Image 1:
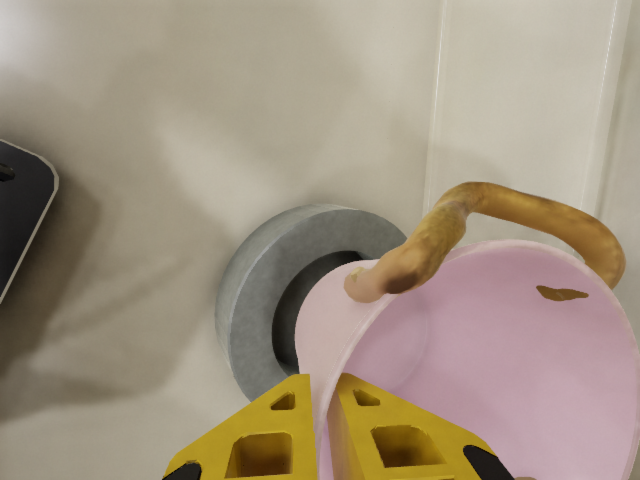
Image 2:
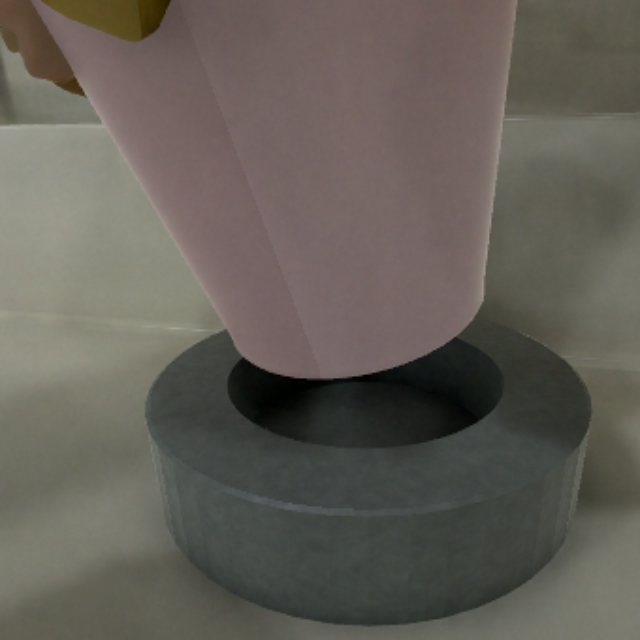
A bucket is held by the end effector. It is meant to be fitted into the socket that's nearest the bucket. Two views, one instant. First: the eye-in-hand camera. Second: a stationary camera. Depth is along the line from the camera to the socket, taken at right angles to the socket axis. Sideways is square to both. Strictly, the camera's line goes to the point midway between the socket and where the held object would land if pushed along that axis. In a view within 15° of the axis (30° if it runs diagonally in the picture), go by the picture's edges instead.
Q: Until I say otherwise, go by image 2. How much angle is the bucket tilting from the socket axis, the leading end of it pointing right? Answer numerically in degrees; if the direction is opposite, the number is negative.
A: +10
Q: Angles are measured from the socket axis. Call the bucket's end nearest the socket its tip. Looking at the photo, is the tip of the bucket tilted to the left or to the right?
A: To the right.
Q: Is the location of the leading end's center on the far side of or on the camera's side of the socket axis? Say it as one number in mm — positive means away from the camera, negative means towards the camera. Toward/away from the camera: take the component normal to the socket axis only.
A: +2.4
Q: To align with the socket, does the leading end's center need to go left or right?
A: Right
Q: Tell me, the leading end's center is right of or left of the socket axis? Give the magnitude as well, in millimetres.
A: 2.2 mm left
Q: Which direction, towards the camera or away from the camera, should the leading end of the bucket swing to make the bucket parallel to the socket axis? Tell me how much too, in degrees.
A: 9° towards
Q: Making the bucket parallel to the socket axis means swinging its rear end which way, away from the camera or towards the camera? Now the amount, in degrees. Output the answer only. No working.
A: 9° away
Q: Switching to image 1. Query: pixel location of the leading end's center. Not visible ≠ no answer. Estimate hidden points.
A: (364, 330)
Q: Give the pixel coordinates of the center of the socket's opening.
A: (340, 321)
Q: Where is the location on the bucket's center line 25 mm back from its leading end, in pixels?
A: (386, 348)
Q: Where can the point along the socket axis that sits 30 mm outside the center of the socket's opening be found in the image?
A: (372, 345)
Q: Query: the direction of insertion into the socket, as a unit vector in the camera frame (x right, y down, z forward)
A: [-0.46, -0.19, 0.87]
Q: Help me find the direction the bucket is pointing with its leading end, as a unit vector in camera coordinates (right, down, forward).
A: [-0.27, -0.06, 0.96]
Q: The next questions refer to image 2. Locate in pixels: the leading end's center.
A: (355, 303)
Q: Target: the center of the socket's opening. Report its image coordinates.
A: (363, 371)
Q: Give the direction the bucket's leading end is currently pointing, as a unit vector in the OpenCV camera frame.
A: [0.20, 0.83, 0.52]
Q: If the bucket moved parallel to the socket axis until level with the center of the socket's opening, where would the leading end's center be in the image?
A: (356, 368)
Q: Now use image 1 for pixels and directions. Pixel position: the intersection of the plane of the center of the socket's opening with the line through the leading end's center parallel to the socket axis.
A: (343, 315)
